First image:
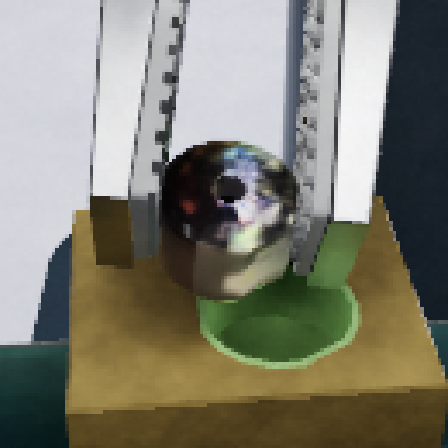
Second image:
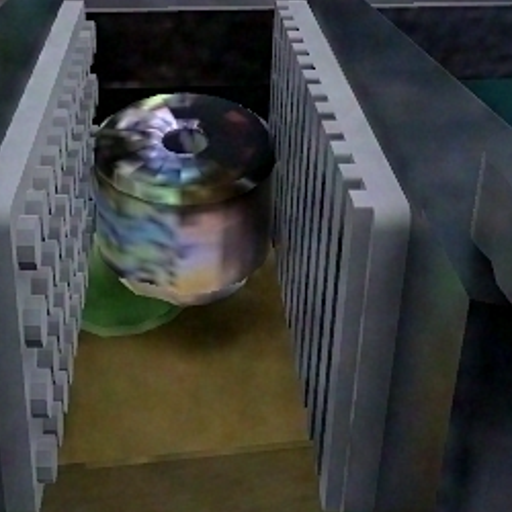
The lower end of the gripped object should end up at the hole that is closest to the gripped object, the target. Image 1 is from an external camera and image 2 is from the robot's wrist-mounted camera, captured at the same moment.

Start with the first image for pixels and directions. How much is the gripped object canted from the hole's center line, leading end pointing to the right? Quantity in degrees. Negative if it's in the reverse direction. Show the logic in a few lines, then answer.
Leading end at (220, 263)
10 mm back along its center line: (226, 220)
If it were straight, that would be at (221, 205)
The difference has a component of 5.5 px to the right
At about 7.34 px/mm, that's 5.5 / 7.34 = 0.7 mm
Its tail end leans asin(0.7 / 10) = 4° that way, so its leading end points to the left
Answer: -4
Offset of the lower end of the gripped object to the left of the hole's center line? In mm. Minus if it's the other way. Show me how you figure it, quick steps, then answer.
Leading end at (220, 263), hole at (277, 309)
Gap along the axis ≈ 4.0 mm
Pushed straight in, it lands at (220, 285)
Its miss has a component of 57.5 px to the left
Scale that way ≈ 7.05 px/mm
Offset = 57.5 / 7.05 = 8.2 mm
Answer: 8.2
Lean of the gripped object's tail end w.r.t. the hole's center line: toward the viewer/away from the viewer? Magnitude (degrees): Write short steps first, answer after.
If it were straight, the gripped object would be seen about 51° from end-on
It's seen about 36° from end-on
Its tail end leans 51 - 36 = 15° toward the viewer, so its leading end points away from the viewer
Answer: 15 degrees toward
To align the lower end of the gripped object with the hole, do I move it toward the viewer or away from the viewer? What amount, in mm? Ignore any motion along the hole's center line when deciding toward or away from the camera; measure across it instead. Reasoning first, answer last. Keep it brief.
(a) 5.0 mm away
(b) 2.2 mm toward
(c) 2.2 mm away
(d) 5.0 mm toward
The first image: leading end at (220, 263), hole at (277, 309)
The second image: leading end at (183, 268), hole at (109, 249)
Let g be the gap along the axis, d the offset away from the first image's camera, and s the offset to the right in the first image
s ≈ -8.2 mm
In the first image it looks 6.1 mm out along the axis: 0.76 g + 0.65 d + 0.02 s = 6.1
In the second image it looks -1.7 mm out along the axis: 0.57 g - 0.82 d - 0.02 s = -1.7
Solving: g = 3.9 mm, d = 5.0 mm
Answer: d
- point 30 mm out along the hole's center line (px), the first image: (286, 127)
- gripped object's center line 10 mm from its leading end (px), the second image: (184, 195)
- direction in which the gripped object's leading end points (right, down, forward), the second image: [0.01, 0.69, 0.73]
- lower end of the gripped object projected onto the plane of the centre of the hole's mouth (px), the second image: (180, 288)
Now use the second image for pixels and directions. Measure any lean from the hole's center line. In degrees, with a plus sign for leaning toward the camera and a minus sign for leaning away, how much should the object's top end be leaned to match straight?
+15°
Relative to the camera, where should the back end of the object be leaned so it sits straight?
Toward the camera
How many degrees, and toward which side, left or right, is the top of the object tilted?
6 degrees, left
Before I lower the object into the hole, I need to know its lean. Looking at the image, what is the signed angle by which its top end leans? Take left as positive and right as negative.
6°
